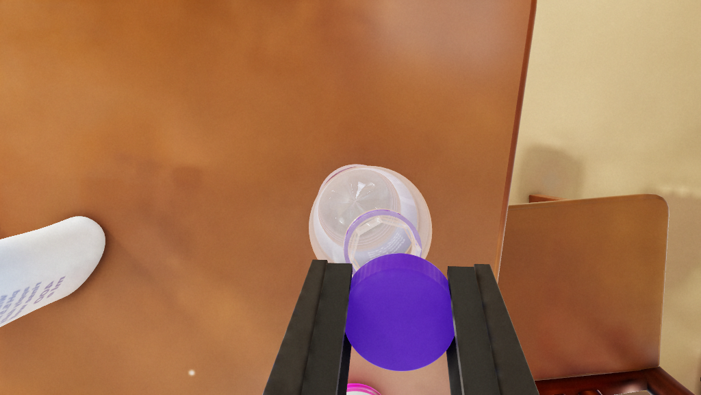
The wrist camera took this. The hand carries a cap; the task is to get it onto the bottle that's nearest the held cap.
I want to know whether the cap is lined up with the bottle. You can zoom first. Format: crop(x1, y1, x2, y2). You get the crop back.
crop(240, 165, 470, 395)
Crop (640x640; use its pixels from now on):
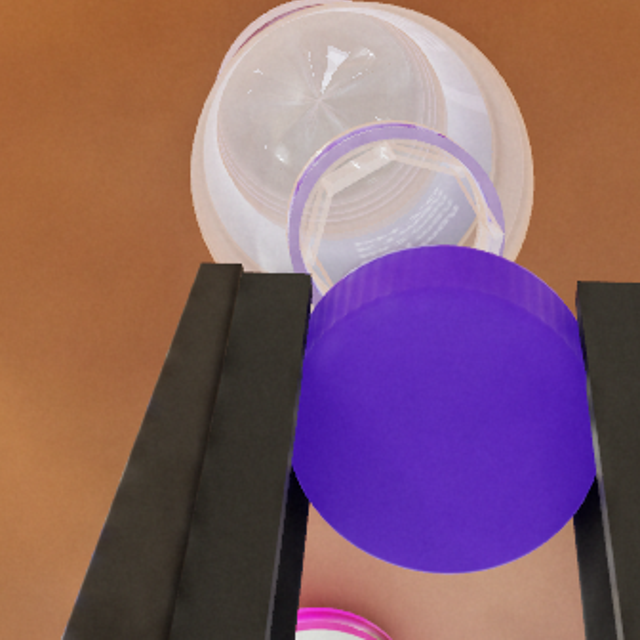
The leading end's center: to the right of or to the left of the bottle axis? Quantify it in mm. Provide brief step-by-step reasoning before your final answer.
Leading end at x=441, y=384, bottle at x=404, y=248
Gap along the axis ≈ 34.1 mm
Pushed straight on, it lands at x=403, y=305
Its miss has a component of 0.2 px left
Scale that way ≈ 7.31 px/mm
Offset = 0.2 / 7.31 = 0.0 mm
Final answer: 0.0 mm
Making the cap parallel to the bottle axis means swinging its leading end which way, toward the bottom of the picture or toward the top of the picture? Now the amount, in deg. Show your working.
Leading end at x=441, y=384
10 mm back along its center line: x=441, y=431
If it were straight, that would be at x=456, y=416
The difference has a component of 15.8 px toward the bottom of the picture
At about 9.66 px/mm, that's 15.8 / 9.66 = 1.6 mm
Its rear end leans asin(1.6 / 10) = 9° that way, so its leading end points toward the top of the picture
Final answer: down, 9°
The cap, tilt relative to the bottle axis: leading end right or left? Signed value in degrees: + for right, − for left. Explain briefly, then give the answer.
Leading end at x=441, y=384
10 mm back along its center line: x=441, y=431
If it were straight, that would be at x=456, y=416
The difference has a component of 14.0 px left
At about 9.83 px/mm, that's 14.0 / 9.83 = 1.4 mm
Its rear end leans asin(1.4 / 10) = 8° that way, so its leading end points right
Final answer: 8
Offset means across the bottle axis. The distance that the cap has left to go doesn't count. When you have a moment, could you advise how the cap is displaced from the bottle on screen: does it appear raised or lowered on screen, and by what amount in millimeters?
Lowered, 7.8 mm
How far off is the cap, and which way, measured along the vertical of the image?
7.8 mm toward the bottom
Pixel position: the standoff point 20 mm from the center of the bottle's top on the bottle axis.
x=424, y=283
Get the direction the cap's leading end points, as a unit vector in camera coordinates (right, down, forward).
[0.10, -0.24, 0.96]
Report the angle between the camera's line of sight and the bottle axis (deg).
14°
